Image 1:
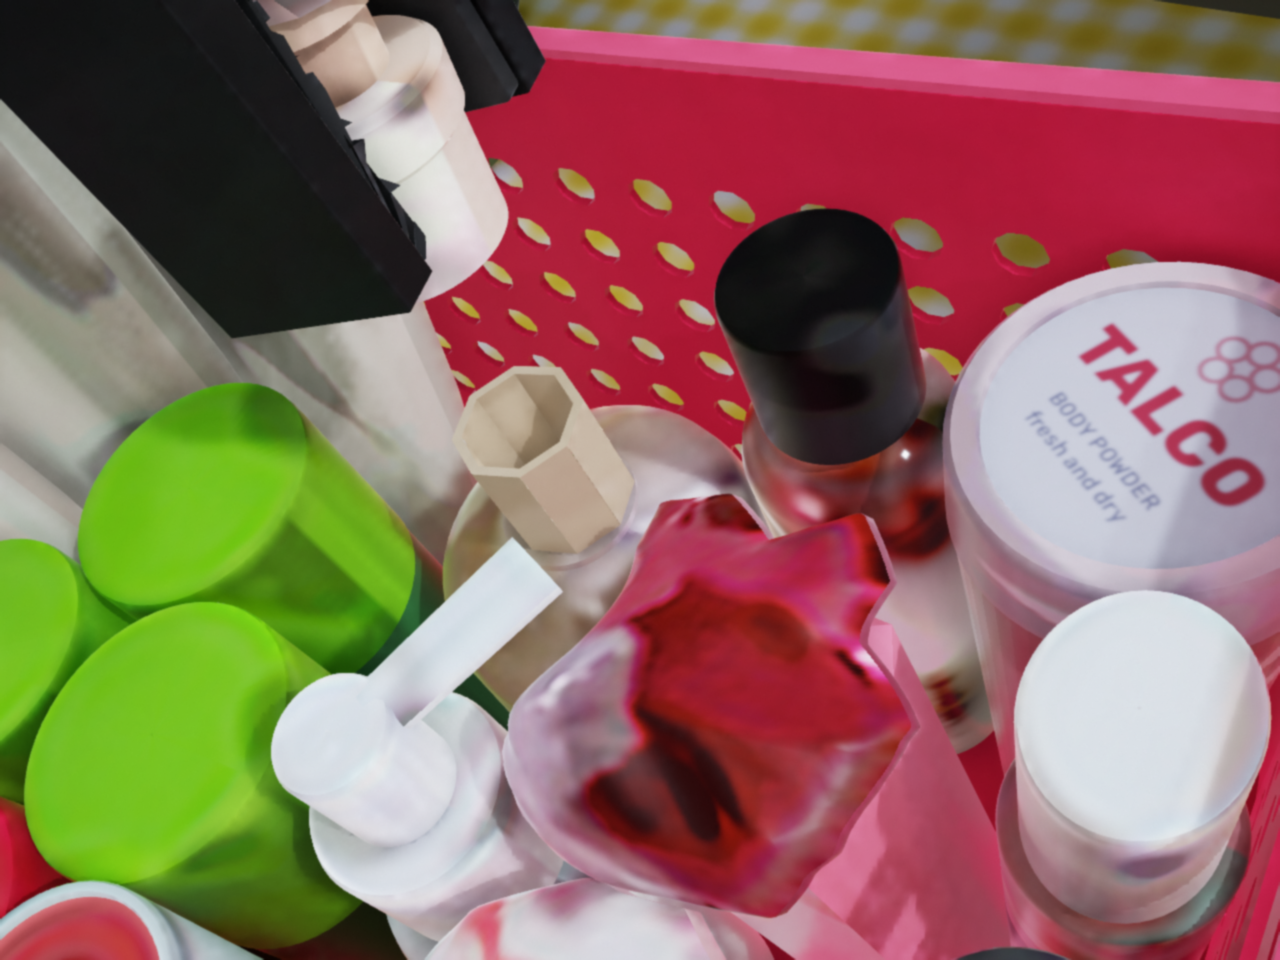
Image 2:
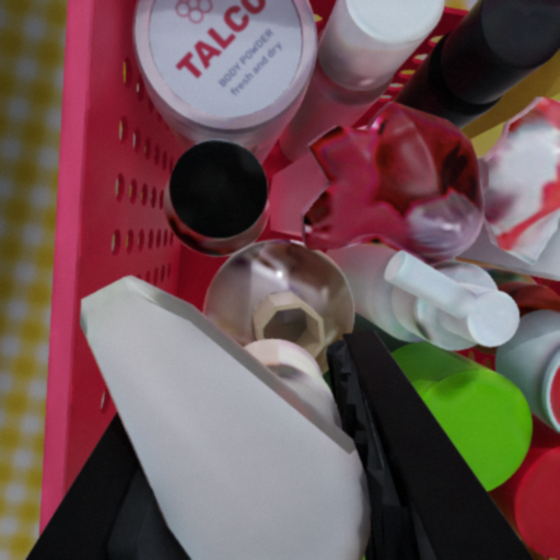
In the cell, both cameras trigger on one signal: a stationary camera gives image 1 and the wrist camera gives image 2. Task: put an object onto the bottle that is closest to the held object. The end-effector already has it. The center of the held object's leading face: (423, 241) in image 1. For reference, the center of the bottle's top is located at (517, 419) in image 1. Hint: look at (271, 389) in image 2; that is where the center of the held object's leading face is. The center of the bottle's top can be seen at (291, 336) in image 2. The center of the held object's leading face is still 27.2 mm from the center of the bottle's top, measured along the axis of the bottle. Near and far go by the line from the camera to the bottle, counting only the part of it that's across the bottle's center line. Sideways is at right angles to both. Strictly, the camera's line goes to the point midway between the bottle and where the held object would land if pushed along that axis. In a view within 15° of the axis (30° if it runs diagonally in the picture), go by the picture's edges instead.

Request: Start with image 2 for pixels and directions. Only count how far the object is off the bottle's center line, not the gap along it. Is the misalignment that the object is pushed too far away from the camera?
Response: Yes

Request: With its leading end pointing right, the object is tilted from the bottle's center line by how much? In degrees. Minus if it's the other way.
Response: +5

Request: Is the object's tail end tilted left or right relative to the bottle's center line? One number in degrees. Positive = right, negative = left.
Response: -5

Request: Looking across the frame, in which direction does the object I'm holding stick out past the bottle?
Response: To the left.

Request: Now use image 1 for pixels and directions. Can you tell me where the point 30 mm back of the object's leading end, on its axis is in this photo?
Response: (307, 43)

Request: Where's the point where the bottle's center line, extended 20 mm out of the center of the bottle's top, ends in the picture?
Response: (455, 331)

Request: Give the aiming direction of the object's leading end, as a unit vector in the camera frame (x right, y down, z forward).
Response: [0.31, 0.60, 0.73]

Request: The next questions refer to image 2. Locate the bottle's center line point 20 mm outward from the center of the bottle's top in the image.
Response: (303, 355)

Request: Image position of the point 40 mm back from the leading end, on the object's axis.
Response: (276, 495)

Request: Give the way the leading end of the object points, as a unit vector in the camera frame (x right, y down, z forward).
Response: [-0.03, -0.13, 0.99]

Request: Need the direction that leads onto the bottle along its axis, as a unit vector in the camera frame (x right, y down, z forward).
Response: [-0.12, -0.12, 0.99]

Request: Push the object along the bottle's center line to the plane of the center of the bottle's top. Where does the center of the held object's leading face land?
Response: (262, 356)

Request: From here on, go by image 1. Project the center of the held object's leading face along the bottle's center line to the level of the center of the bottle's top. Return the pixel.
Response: (509, 367)

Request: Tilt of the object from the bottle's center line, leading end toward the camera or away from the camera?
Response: toward
